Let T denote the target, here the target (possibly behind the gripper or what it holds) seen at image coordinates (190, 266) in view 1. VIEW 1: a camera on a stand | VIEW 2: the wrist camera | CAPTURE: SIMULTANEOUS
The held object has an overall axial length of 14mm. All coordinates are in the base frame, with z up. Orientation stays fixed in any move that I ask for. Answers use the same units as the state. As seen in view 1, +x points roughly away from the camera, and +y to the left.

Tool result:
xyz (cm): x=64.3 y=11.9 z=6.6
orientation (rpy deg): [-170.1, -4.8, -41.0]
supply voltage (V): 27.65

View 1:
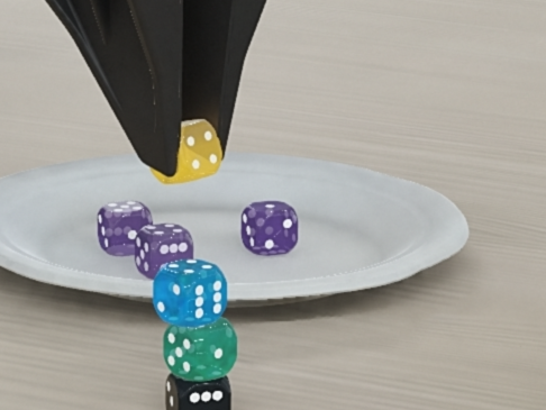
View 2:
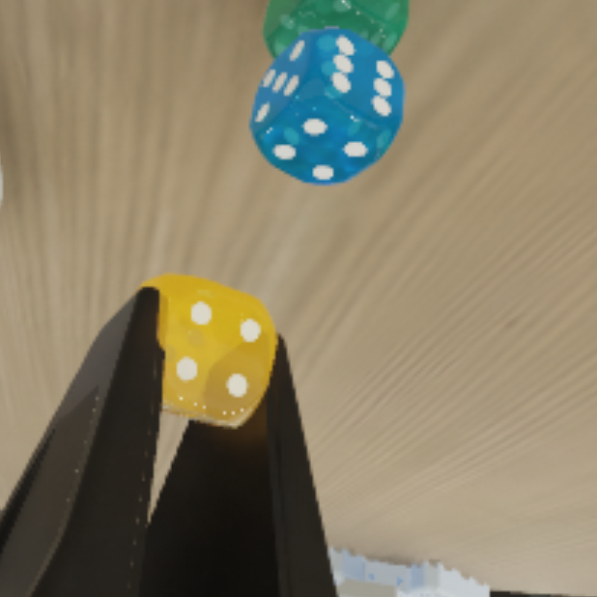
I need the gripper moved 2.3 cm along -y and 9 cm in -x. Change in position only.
x=-9.0 y=-2.3 z=0.0
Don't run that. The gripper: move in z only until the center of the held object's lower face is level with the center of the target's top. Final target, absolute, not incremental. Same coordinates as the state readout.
x=64.3 y=11.9 z=4.6
